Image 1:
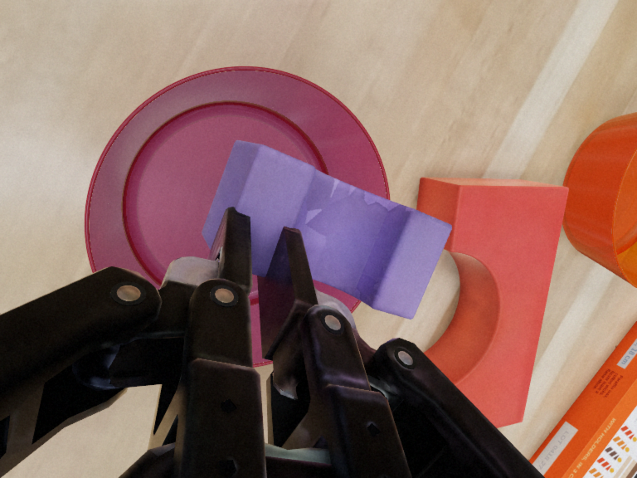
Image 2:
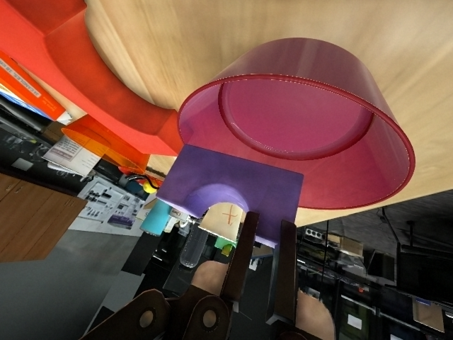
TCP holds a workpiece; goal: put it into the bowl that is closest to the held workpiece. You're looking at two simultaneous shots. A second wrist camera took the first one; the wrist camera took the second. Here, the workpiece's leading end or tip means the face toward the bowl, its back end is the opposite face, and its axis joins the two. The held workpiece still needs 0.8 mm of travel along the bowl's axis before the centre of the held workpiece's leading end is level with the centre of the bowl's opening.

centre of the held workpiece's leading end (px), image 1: (306, 219)
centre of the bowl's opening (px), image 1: (257, 230)
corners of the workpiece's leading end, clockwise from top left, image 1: (235, 138), (398, 207), (365, 285), (199, 234)
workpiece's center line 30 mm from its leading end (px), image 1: (335, 237)
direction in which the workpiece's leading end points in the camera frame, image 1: [-0.35, -0.24, 0.90]
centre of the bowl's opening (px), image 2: (267, 169)
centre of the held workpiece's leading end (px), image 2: (240, 170)
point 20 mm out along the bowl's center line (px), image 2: (257, 199)
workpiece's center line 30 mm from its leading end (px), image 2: (224, 211)
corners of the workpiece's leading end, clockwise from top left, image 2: (184, 142), (305, 173), (290, 195), (199, 168)
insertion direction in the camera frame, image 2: [0.37, -0.85, 0.38]
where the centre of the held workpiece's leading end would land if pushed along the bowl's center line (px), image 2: (240, 169)
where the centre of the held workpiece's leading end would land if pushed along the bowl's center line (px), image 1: (306, 219)
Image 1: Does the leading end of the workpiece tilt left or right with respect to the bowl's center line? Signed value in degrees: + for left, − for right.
-1
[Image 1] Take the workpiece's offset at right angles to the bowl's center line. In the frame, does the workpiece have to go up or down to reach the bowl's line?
It has to go down in the frame.
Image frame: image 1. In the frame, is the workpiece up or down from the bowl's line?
It's up from the line in the frame.
